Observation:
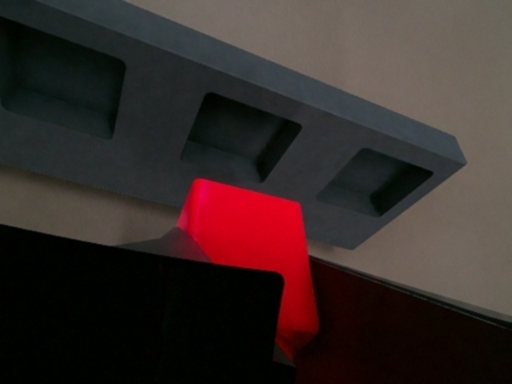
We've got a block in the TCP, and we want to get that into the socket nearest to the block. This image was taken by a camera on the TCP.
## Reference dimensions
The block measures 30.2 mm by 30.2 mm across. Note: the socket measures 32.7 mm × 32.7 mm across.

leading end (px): [232, 224]
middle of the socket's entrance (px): [238, 143]
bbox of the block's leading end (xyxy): [169, 176, 302, 261]
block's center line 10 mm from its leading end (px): [232, 253]
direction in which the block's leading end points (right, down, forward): [-0.04, -0.72, 0.69]
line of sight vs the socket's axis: 44 deg

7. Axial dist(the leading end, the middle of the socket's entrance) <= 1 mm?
no
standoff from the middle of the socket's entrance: 31.3 mm
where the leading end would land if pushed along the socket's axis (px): [236, 147]
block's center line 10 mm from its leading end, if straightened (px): [230, 255]

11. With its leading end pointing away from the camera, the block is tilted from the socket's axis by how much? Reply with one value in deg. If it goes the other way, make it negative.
+6

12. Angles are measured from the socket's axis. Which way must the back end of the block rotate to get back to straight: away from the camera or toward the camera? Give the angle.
Away from the camera, 6°

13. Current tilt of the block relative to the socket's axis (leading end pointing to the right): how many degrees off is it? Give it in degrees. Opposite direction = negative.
-2

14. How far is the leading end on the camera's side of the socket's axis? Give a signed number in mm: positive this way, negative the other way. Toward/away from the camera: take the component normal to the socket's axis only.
-1.8

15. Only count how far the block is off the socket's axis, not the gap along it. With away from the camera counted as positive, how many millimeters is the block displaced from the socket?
1.8 mm

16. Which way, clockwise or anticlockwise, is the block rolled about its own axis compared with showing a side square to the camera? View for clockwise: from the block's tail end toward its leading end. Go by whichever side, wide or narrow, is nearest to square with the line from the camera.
clockwise

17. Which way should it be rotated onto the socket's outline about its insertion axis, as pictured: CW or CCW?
CW

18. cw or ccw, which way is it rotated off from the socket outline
ccw
